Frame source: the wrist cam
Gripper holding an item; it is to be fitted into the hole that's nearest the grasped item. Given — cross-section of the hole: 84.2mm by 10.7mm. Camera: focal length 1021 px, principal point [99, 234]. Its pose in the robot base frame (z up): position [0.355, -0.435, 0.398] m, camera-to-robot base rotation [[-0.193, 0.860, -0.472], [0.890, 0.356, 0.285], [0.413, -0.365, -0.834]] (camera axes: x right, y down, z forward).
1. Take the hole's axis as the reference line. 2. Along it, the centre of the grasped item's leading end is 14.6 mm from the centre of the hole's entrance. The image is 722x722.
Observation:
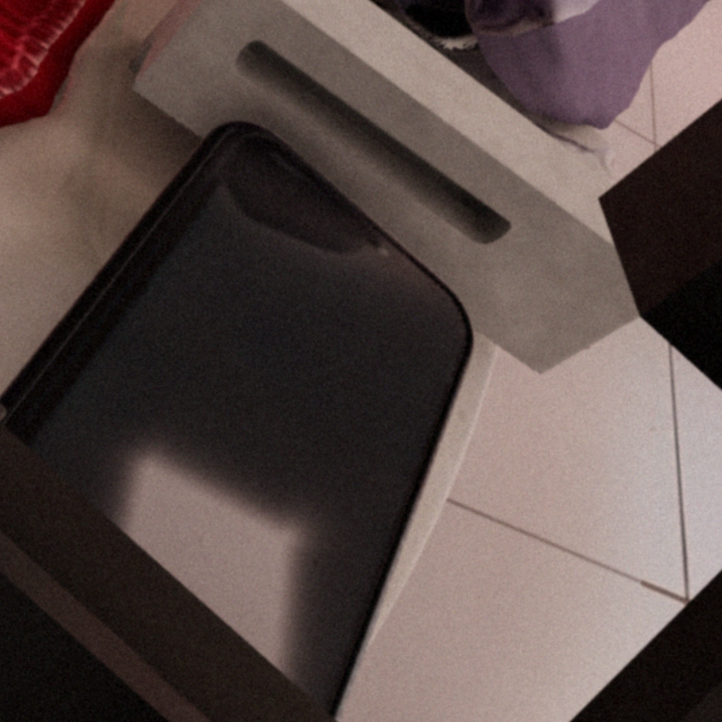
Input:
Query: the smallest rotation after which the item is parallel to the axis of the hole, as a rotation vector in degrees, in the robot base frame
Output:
[-5, -7, 10]
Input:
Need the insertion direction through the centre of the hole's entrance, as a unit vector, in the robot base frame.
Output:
[-0.94, 0.22, -0.27]
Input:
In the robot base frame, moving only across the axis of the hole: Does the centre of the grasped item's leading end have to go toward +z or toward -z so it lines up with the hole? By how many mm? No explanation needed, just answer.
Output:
+z, 10 mm
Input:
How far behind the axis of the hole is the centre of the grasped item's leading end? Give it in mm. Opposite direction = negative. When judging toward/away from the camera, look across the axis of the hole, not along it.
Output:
11
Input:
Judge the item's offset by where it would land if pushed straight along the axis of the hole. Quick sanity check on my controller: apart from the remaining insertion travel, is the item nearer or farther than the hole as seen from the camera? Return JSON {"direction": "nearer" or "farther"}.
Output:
{"direction": "farther"}
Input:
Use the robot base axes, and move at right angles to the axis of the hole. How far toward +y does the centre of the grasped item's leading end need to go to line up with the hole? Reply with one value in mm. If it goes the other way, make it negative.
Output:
-4
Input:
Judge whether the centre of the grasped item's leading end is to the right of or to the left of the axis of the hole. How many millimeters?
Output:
Left, 2 mm
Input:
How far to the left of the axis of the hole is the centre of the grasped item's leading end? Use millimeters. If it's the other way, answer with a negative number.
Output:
2
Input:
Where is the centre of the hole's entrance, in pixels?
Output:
[374, 146]
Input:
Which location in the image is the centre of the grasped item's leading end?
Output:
[354, 215]
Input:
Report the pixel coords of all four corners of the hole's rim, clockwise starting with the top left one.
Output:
[253, 35], [516, 226], [484, 249], [228, 65]
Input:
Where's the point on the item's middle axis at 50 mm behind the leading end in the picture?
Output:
[282, 347]
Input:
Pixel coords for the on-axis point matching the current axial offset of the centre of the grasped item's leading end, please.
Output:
[369, 181]
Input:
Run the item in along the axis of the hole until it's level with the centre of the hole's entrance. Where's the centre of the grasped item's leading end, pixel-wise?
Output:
[359, 180]
